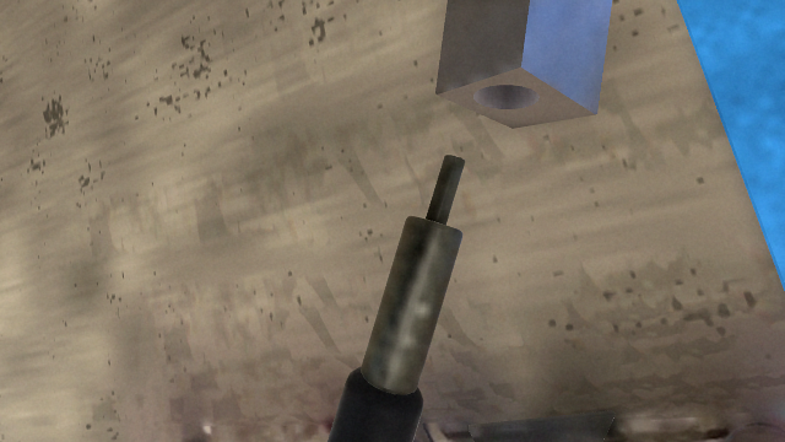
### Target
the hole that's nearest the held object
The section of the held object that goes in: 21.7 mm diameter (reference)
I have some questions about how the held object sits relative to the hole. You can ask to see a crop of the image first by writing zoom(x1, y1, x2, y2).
zoom(280, 0, 670, 390)
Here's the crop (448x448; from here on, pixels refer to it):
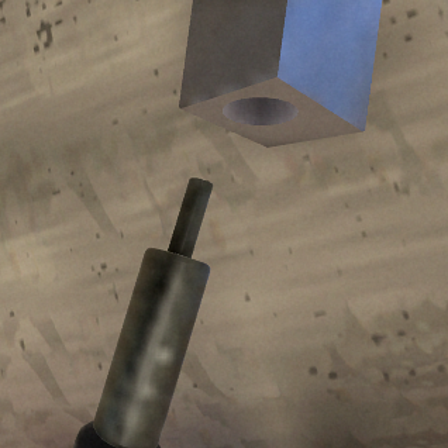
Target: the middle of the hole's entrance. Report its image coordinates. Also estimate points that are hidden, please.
(259, 112)
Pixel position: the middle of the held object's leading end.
(201, 181)
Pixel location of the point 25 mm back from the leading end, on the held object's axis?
(179, 255)
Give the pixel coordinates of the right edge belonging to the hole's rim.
(297, 114)
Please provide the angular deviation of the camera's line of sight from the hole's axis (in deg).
69
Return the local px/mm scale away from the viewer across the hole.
1.2
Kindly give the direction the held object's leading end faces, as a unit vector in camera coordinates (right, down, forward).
[0.29, -0.96, 0.02]
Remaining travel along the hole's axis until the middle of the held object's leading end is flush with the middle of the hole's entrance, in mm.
25.3 mm
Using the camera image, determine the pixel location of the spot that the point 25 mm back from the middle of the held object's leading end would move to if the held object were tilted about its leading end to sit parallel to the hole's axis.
(191, 258)
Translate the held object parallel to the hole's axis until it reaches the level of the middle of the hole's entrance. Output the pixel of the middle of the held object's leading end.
(211, 104)
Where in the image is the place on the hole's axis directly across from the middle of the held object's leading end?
(249, 189)
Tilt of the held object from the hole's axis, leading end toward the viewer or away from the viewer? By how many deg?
3° away
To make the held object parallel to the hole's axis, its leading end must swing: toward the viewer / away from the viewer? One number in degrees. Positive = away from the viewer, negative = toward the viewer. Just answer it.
-3
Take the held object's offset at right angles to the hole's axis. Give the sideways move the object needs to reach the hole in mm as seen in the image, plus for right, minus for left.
+15.4 mm
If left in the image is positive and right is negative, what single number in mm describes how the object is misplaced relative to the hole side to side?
+15.4 mm
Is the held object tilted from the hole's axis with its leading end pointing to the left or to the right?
right
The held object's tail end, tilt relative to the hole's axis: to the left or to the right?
left
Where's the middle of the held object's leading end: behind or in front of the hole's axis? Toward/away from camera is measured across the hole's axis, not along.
in front
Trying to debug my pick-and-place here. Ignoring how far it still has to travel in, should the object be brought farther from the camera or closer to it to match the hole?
Farther
